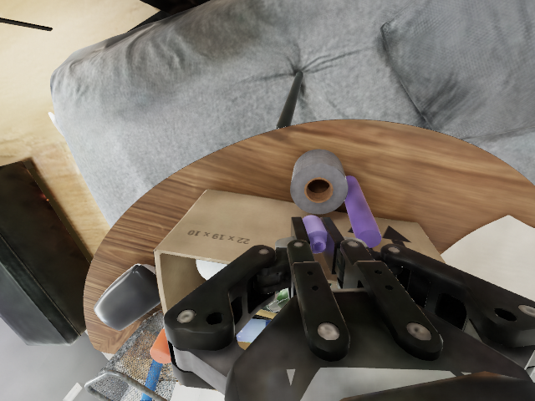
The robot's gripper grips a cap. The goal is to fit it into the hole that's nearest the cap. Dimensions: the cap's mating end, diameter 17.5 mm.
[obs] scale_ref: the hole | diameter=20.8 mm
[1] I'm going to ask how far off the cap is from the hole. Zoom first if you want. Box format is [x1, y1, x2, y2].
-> [250, 160, 370, 280]
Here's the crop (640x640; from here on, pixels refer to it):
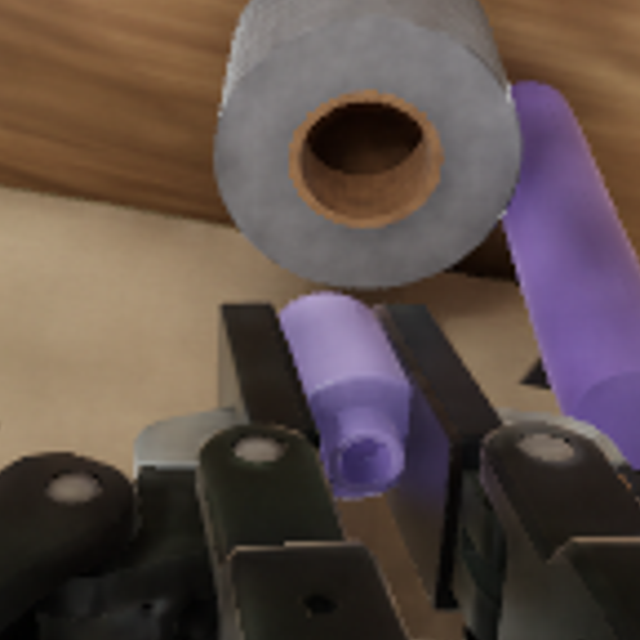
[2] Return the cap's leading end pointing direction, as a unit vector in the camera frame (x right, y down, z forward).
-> [-0.02, -0.44, 0.90]
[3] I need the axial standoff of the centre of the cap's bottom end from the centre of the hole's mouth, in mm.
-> 46 mm
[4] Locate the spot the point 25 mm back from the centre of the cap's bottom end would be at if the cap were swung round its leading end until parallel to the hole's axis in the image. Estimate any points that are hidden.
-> (320, 465)
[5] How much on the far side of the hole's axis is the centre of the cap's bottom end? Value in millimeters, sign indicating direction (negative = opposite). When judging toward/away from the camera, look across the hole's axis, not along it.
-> 4
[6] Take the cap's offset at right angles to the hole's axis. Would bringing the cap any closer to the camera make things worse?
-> No
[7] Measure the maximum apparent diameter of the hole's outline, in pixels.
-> 133 px
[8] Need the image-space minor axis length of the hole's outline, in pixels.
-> 117 px
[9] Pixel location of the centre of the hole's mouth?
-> (364, 161)
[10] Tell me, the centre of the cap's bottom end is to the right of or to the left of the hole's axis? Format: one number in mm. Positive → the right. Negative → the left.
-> -7
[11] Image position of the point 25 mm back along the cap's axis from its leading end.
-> (360, 460)
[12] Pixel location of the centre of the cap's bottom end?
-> (321, 343)
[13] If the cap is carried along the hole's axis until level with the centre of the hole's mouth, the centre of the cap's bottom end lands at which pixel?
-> (323, 185)
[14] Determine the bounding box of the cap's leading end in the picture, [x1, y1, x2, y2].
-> [261, 290, 381, 393]
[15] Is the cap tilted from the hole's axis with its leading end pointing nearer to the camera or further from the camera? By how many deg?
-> Further, 1°
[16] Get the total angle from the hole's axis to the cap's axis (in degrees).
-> 11°
